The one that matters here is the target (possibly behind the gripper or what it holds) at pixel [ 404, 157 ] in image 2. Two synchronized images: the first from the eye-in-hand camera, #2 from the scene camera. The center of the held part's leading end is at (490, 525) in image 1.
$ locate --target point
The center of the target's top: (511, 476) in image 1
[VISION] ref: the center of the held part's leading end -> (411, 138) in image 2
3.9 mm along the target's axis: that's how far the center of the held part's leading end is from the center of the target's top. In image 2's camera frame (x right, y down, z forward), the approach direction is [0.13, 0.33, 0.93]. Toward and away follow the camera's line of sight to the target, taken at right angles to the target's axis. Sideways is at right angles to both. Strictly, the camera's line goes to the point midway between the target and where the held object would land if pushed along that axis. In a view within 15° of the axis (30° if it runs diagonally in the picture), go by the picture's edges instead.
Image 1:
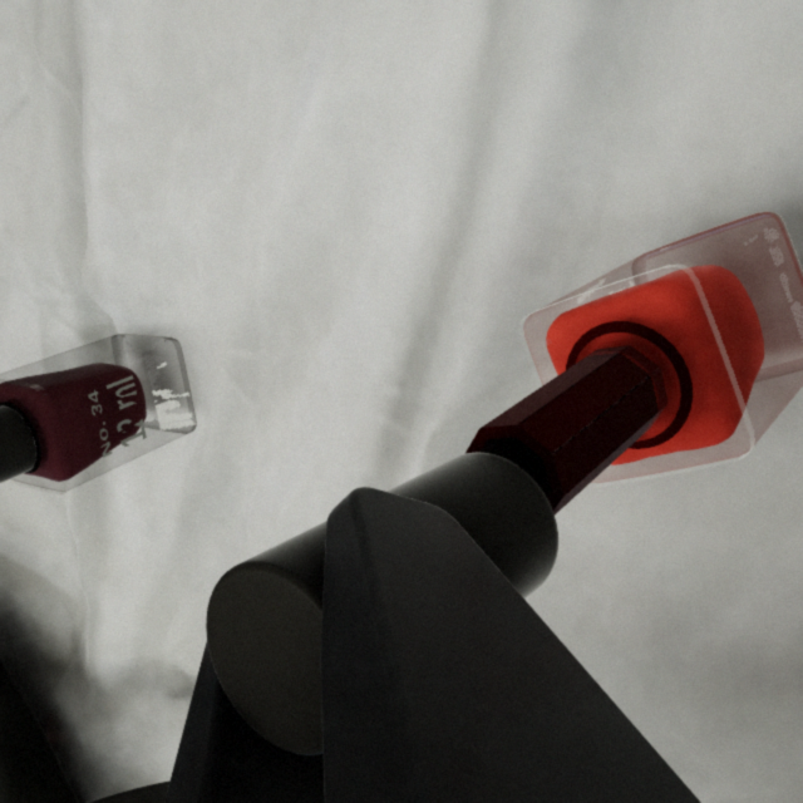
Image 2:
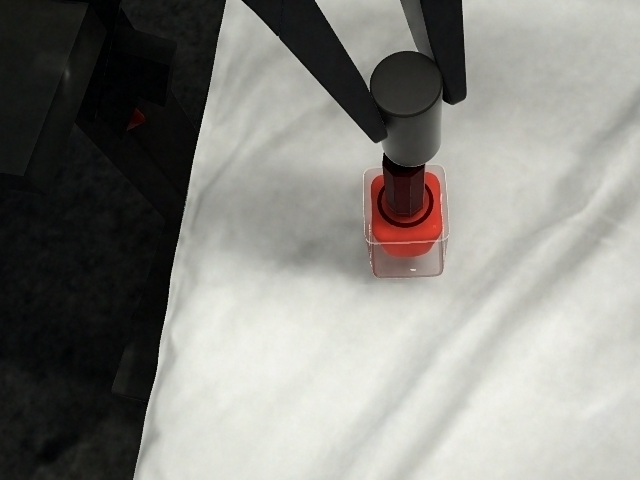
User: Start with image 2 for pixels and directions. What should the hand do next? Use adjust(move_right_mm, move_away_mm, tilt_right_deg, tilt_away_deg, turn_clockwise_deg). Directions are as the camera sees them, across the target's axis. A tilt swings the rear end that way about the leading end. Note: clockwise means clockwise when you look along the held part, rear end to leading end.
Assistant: adjust(-2.1, -3.9, 2, 6, 0)
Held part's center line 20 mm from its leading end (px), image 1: (381, 594)
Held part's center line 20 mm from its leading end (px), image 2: (408, 109)
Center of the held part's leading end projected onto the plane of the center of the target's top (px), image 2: (411, 145)
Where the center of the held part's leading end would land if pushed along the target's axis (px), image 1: (508, 511)
